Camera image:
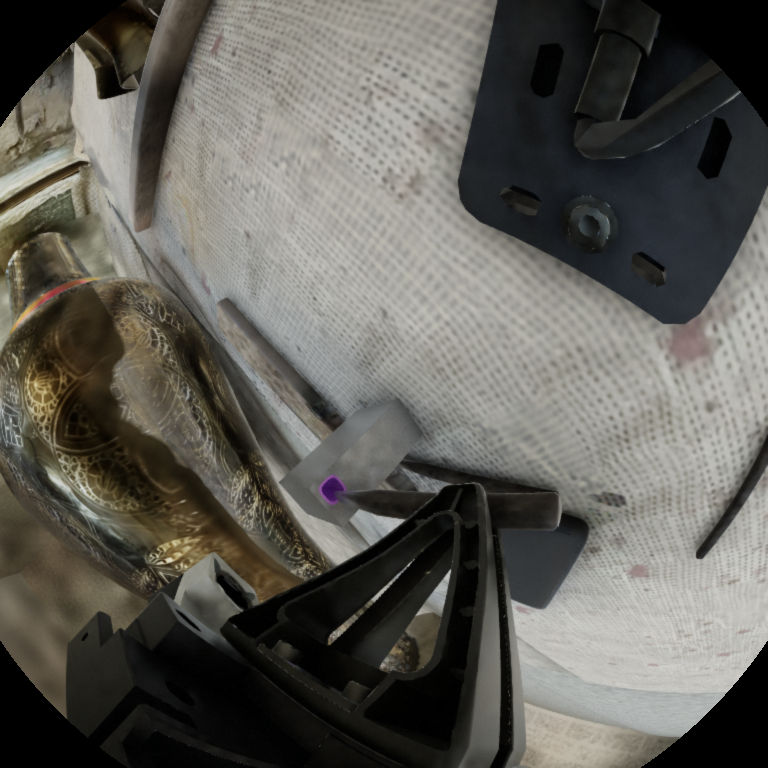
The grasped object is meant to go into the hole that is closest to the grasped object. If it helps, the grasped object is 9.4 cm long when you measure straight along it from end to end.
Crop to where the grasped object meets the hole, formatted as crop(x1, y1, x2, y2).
crop(290, 440, 390, 540)
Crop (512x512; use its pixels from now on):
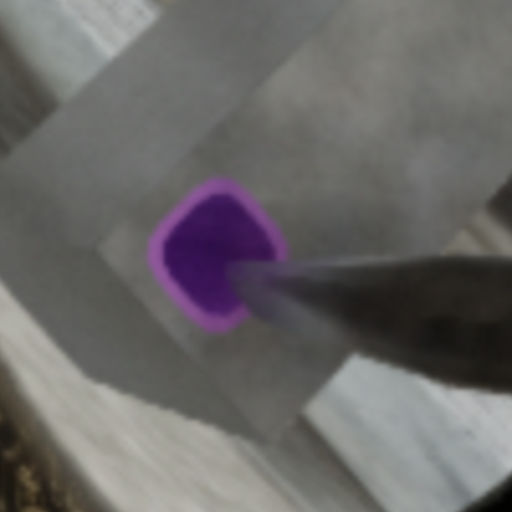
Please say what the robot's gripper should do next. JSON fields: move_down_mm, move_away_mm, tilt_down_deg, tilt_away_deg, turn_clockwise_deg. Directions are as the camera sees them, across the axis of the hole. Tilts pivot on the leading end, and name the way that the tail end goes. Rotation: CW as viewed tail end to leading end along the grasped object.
{"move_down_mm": -2.8, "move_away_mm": -2.1, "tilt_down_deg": 2, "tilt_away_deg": -9, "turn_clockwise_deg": 0}
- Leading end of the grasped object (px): [248, 292]
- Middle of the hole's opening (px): [219, 255]
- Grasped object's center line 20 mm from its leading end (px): [400, 312]
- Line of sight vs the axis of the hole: 26°
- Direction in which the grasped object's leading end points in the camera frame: [-0.70, 0.18, 0.69]
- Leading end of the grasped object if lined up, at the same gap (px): [233, 257]
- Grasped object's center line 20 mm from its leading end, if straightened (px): [366, 314]
